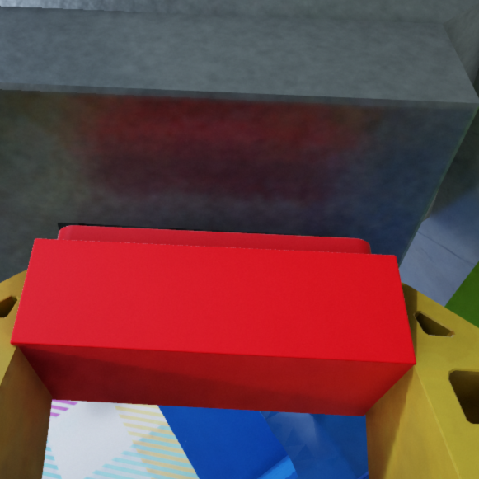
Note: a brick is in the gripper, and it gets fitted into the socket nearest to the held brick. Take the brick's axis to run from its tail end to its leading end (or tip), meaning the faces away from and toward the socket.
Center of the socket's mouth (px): (198,271)
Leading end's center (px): (211,265)
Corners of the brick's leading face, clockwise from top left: (56,223), (374,237), (340,300), (77,287)
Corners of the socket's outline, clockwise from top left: (57,222), (345,236), (318,313), (75,300)
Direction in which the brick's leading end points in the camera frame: [0.05, -0.81, 0.58]
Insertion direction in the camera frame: [0.05, -0.73, 0.68]
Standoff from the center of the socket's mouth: 12 mm
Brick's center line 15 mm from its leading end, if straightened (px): (209,331)
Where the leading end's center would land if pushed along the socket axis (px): (212,220)

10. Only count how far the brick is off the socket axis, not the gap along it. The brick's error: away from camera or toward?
Toward the camera.

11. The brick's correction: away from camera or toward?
Away from the camera.

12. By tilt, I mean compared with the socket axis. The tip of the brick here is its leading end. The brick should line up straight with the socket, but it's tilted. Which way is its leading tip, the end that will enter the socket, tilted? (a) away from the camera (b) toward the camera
b

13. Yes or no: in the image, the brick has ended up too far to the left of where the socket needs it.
No

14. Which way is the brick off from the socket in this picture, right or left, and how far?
Right, 3 mm

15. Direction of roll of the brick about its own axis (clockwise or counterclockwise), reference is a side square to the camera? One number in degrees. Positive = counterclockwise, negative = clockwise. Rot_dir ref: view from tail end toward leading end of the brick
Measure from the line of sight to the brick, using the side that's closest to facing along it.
-2

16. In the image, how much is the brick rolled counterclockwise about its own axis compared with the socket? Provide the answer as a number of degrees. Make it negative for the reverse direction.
0

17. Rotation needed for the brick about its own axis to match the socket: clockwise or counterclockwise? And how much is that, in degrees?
0°
